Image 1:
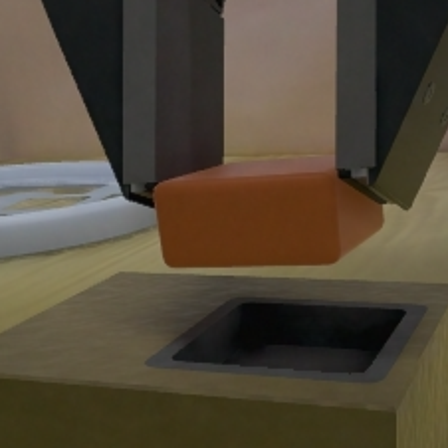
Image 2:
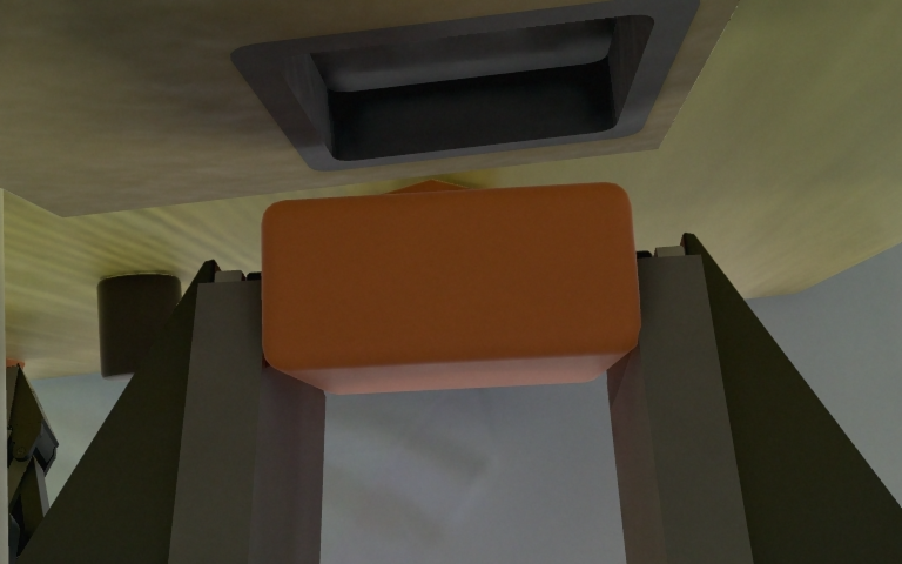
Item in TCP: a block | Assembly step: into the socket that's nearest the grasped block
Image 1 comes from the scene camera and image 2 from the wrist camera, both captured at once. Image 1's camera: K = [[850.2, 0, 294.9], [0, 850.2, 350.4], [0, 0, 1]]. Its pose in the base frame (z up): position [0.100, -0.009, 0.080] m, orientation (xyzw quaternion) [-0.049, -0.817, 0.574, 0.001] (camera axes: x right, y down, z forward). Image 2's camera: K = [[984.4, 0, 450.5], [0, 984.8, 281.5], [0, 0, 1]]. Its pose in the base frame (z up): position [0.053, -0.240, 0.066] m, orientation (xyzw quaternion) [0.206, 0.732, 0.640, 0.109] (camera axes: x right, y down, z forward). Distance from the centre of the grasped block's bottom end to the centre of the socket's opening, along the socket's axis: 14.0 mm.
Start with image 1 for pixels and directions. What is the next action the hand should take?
Tilt the block's back end 2 degrees to the right and 3 degrees toward the viewer, pivoting on its leading end. Move the block 0.0018 m to the right and 0.0046 m toward the viewer. Then guide it straight in.
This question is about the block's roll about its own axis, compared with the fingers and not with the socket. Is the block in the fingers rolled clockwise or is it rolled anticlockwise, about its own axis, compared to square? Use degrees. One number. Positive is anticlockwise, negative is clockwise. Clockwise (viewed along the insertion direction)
-1
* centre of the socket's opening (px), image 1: (295, 333)
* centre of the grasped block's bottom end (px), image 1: (279, 249)
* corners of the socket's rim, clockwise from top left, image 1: (166, 360), (242, 301), (409, 309), (364, 374)
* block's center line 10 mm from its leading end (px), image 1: (274, 192)
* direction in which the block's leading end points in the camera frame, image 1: [0.10, 0.95, 0.30]
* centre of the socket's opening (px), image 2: (470, 100)
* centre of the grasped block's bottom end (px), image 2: (450, 228)
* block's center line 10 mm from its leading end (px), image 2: (455, 330)
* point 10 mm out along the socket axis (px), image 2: (480, 193)
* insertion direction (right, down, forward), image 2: [-0.10, -0.98, 0.16]
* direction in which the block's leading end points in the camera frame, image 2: [-0.05, -0.98, 0.18]
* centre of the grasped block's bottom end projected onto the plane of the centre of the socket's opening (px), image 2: (435, 91)
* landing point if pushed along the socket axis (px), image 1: (284, 325)
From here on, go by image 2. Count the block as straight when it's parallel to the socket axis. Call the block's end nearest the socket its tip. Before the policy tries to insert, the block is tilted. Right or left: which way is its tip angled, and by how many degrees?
Right, 3 degrees
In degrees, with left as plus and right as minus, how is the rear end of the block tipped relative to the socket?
+3°
